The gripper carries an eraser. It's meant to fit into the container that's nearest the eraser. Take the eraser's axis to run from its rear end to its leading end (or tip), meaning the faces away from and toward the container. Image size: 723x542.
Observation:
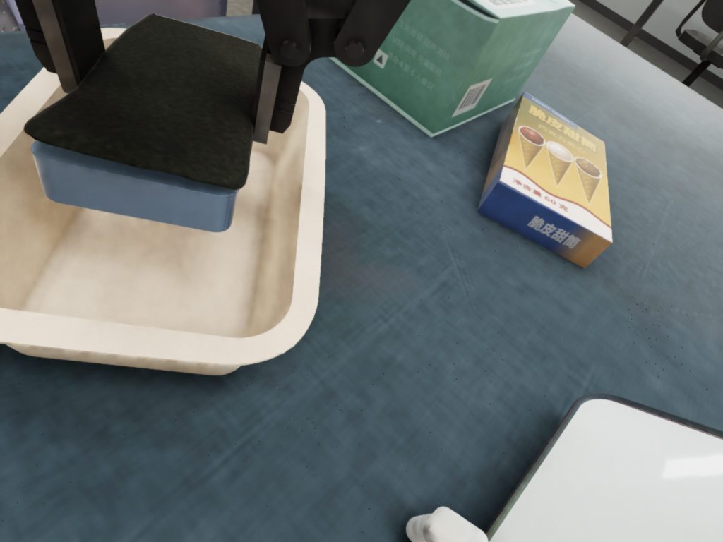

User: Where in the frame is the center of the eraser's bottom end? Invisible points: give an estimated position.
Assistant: (179, 131)
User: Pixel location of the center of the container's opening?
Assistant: (177, 153)
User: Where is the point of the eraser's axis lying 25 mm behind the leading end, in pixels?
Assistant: (180, 68)
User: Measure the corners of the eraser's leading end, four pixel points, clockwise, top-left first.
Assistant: (145, 56), (262, 90), (228, 237), (37, 201)
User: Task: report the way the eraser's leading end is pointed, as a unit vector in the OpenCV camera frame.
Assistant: [-0.31, 0.66, 0.68]
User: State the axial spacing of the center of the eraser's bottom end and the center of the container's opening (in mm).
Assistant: 6.8 mm
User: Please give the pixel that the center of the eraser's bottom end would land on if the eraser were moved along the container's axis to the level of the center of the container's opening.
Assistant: (179, 145)
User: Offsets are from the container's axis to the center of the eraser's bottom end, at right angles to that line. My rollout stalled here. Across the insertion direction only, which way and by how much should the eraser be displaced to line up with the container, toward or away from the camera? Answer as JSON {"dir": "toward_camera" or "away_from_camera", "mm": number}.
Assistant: {"dir": "toward_camera", "mm": 5.5}
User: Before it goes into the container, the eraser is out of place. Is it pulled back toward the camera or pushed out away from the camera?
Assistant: Pushed out
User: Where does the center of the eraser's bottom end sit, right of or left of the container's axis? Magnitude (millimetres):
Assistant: Right, 0.5 mm
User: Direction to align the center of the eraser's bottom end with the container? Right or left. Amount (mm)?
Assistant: Left, 0.5 mm
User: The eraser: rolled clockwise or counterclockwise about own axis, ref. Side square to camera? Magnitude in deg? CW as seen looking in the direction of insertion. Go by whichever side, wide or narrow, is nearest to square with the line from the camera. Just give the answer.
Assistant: Clockwise, 12°
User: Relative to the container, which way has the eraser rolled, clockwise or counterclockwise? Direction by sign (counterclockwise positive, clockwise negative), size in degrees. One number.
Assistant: 0
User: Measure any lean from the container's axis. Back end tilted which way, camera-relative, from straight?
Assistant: Away from the camera.
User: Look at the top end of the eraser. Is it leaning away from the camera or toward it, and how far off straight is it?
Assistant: Away from the camera, 4 degrees
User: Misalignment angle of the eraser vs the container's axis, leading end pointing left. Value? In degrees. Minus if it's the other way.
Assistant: 1
